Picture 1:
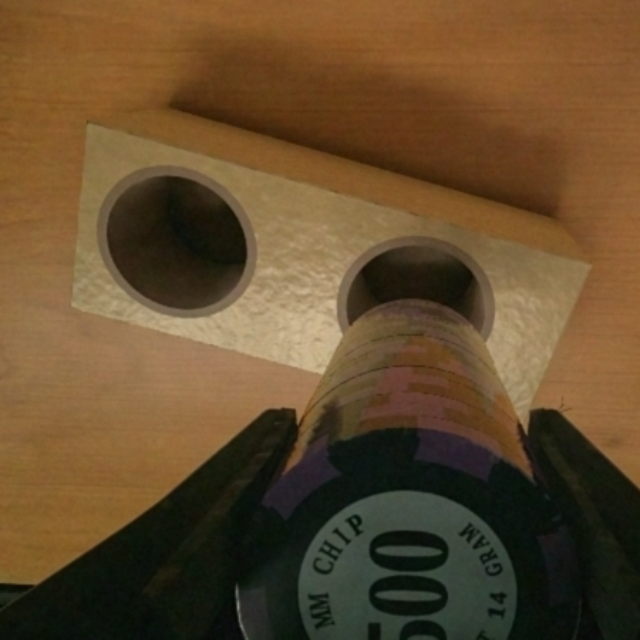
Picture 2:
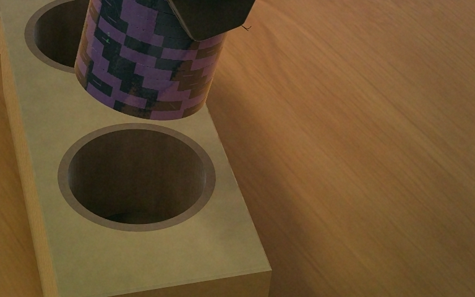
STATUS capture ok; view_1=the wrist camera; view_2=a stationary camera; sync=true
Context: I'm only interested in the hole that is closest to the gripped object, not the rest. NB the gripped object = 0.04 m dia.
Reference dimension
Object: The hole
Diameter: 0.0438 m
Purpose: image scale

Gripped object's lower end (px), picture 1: (411, 378)
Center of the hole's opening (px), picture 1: (415, 311)
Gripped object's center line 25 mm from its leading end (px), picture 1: (410, 424)
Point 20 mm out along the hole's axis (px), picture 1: (413, 343)
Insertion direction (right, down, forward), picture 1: [0.04, -0.30, 0.95]
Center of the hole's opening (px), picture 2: (137, 174)
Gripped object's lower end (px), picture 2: (141, 79)
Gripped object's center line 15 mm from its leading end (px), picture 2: (153, 37)
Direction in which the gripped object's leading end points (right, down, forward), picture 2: [-0.28, 0.78, 0.56]
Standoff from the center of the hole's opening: 38.2 mm
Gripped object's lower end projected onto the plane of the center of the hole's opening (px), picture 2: (138, 173)
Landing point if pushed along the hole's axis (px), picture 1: (415, 309)
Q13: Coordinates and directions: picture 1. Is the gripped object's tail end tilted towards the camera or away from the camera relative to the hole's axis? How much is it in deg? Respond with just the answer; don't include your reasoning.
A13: 13° towards
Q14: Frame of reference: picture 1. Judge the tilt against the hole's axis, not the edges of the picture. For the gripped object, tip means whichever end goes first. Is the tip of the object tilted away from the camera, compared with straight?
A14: Yes
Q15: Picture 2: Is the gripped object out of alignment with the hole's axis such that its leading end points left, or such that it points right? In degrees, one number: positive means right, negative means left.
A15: -12
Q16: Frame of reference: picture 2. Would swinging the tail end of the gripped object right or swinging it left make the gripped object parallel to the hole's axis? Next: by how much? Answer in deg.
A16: 12° left
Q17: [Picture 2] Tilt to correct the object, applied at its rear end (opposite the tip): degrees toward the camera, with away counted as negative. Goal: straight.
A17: 5°
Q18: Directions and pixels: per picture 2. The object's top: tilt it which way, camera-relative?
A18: Toward the camera.
